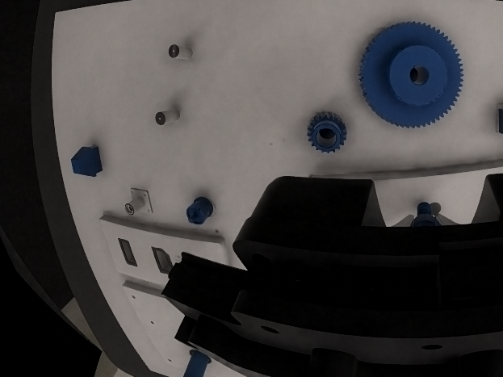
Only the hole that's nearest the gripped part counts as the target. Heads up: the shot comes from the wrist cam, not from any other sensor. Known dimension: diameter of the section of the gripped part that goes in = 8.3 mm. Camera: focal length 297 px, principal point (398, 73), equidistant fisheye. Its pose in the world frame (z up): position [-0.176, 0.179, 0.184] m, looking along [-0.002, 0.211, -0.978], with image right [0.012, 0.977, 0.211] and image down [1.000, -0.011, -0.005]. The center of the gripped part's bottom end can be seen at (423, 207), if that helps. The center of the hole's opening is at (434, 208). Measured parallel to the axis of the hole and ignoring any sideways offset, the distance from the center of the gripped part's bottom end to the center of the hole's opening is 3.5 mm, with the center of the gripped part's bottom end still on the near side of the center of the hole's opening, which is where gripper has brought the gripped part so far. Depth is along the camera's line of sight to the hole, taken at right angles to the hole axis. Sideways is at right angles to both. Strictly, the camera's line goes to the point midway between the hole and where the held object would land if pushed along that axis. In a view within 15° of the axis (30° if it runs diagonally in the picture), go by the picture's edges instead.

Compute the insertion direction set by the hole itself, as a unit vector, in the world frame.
[0.00, 0.00, -1.00]

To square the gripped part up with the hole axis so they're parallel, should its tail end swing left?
No

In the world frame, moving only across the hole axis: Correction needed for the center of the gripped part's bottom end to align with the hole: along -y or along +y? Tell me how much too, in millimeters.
+y, 7.7 mm

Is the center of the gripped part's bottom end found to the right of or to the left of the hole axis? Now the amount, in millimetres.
Left, 4.5 mm

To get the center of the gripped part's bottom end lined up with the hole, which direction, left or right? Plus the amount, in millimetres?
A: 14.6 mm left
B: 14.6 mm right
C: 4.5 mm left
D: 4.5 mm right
D

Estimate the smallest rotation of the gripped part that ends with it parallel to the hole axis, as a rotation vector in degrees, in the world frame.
[-15, 0, 0]

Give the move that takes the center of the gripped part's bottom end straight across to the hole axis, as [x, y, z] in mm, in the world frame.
[3.7, 7.7, 0.0]

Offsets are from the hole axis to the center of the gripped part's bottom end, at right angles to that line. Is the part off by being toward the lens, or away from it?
Toward the lens, 7.2 mm.

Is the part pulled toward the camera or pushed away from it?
pulled

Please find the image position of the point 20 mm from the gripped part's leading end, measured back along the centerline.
(424, 223)

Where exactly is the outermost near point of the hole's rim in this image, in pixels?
(430, 203)

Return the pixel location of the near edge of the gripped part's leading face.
(420, 202)

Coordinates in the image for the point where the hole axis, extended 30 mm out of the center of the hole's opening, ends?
(451, 231)

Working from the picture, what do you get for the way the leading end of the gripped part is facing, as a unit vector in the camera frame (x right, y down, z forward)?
[0.06, 0.00, 1.00]

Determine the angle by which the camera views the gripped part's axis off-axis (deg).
26°

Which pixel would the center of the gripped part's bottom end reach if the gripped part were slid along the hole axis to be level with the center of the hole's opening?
(422, 205)
